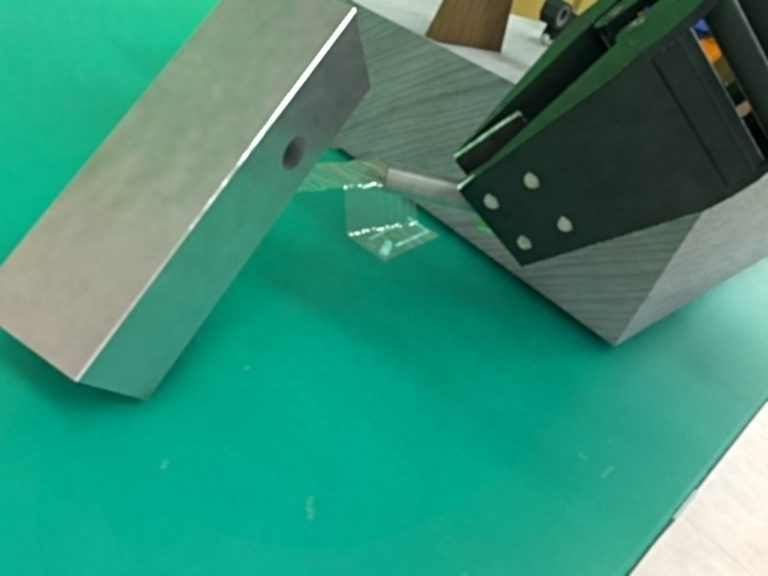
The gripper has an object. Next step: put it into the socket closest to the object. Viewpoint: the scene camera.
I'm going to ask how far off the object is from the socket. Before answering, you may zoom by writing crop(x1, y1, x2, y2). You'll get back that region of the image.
crop(230, 0, 530, 300)
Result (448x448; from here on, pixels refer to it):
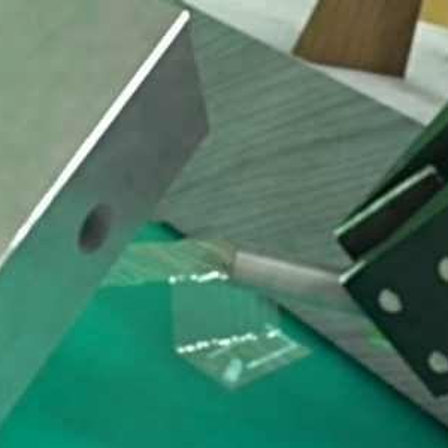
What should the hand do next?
Tilt the object's rear end 13 deg down in the image and 19 deg toward the camera, pivoting on its leading end. Shift the object 5.5 mm down in the image. Then slide it straight in.
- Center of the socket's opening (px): (96, 228)
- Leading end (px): (231, 263)
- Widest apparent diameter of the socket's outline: 58 px
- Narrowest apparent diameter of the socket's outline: 28 px
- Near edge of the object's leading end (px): (232, 261)
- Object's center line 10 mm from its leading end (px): (287, 277)
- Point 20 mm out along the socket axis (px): (185, 275)
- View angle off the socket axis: 61 deg
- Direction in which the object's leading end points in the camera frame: [-0.97, -0.23, -0.03]
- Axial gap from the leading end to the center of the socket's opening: 26.8 mm
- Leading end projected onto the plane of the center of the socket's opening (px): (108, 201)
